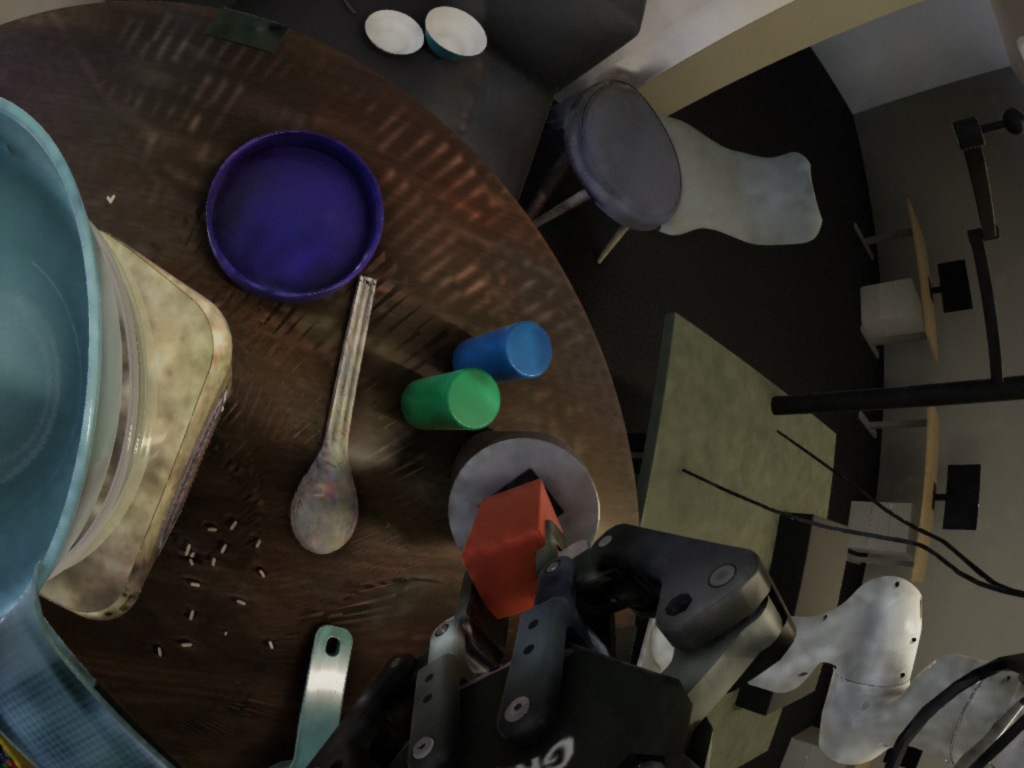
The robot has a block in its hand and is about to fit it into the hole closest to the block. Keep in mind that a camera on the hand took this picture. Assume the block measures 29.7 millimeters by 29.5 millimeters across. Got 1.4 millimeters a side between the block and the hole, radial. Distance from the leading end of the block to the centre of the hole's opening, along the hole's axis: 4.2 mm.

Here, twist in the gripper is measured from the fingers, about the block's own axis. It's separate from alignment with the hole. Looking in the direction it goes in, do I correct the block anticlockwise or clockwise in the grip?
anticlockwise
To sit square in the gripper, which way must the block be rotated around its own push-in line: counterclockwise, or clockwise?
It must be rotated counterclockwise, by 14 degrees.
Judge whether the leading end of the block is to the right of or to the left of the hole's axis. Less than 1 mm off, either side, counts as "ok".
ok
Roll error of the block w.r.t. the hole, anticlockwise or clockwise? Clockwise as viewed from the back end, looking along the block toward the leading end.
clockwise
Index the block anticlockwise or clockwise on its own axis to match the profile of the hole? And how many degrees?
15° anticlockwise
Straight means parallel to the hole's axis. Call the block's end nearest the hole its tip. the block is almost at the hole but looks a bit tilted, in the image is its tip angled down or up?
its tip is angled up.
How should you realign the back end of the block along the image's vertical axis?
Tilt it up
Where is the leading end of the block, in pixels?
(522, 516)
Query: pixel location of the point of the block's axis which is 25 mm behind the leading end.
(519, 538)
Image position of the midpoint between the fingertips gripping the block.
(522, 562)
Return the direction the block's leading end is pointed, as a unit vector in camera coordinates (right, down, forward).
[0.07, -0.11, 0.99]
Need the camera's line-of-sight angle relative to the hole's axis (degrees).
15
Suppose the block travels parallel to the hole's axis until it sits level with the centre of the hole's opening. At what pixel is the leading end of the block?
(523, 514)
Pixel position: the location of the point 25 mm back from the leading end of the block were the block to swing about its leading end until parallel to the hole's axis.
(519, 531)
